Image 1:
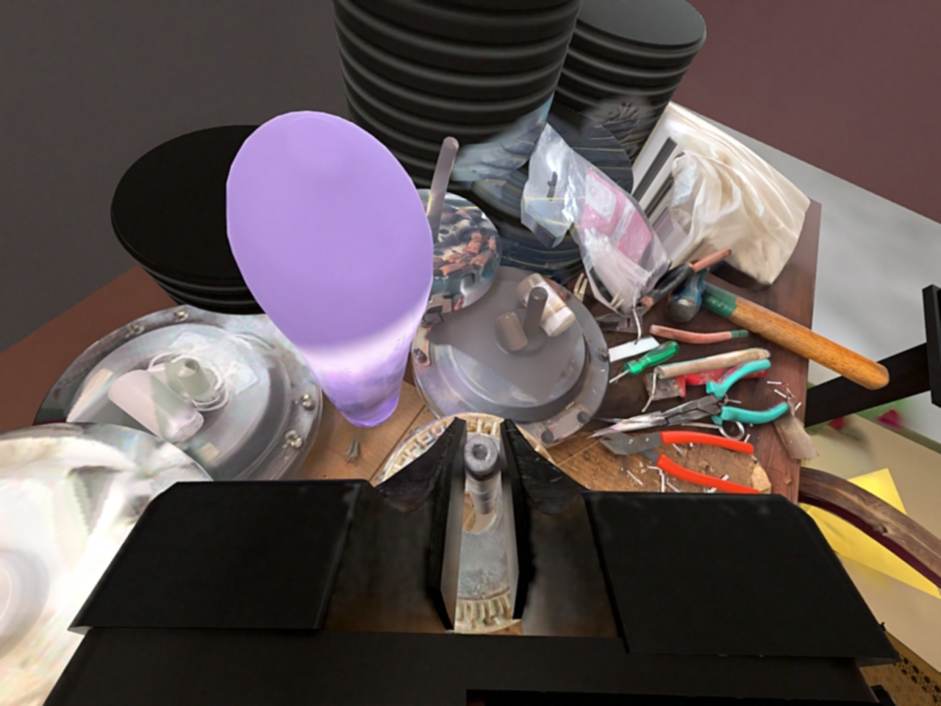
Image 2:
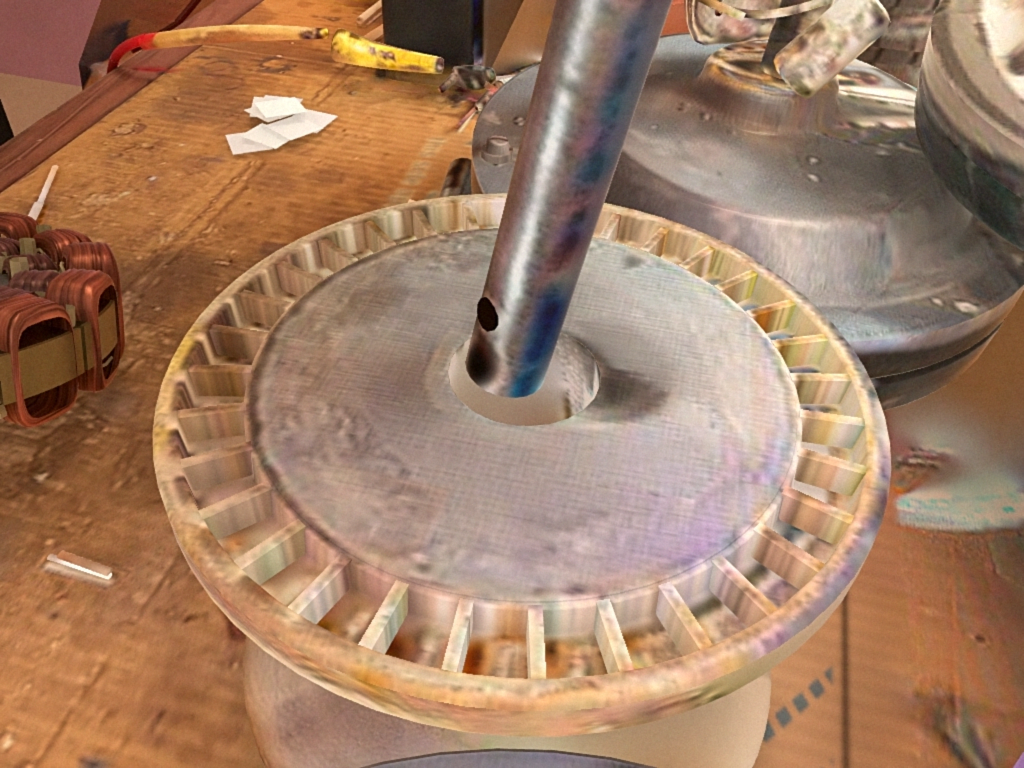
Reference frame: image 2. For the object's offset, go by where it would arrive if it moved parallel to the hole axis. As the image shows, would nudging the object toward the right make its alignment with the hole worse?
No

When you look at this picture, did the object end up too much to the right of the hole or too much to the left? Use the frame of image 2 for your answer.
left

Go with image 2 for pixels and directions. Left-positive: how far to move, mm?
-3.5 mm

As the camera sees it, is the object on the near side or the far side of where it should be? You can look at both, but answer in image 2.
the near side

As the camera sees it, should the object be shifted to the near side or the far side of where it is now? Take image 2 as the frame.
the far side

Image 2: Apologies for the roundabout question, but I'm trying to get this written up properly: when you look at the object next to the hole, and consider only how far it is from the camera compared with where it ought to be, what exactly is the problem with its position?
It's too close to the camera

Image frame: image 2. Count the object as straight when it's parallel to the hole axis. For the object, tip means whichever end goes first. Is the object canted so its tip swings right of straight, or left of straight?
Left
